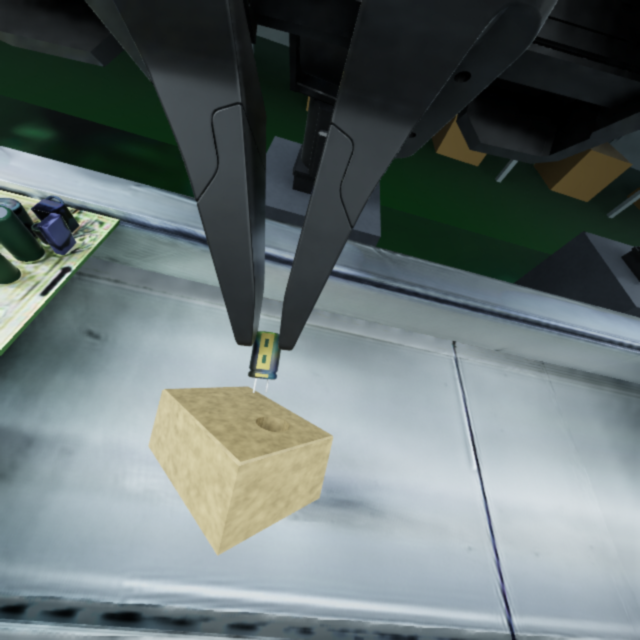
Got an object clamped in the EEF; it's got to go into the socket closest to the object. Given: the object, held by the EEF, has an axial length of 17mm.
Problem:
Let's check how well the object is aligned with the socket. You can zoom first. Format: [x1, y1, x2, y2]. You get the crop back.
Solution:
[170, 290, 320, 440]
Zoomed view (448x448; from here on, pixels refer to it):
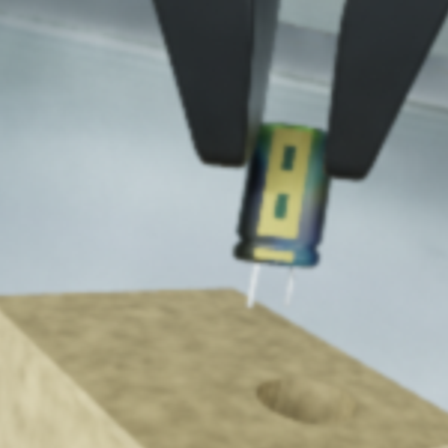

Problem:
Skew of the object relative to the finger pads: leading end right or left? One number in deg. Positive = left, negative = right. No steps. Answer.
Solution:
+1

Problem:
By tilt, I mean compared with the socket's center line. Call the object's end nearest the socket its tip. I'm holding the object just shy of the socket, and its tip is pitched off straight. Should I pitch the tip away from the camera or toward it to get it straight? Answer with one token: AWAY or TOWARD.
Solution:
AWAY

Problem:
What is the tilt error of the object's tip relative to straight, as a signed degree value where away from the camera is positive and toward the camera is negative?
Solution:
-12°

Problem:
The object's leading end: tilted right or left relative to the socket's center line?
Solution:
right
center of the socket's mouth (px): (307, 399)
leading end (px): (268, 308)
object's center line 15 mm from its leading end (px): (292, 153)
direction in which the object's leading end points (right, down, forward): [-0.11, 0.97, -0.22]

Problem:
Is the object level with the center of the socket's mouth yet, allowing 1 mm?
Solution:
no
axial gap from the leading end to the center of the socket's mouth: 7.9 mm
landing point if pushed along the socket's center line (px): (249, 389)
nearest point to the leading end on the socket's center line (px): (326, 319)
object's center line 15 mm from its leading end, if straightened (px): (305, 155)
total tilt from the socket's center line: 13°
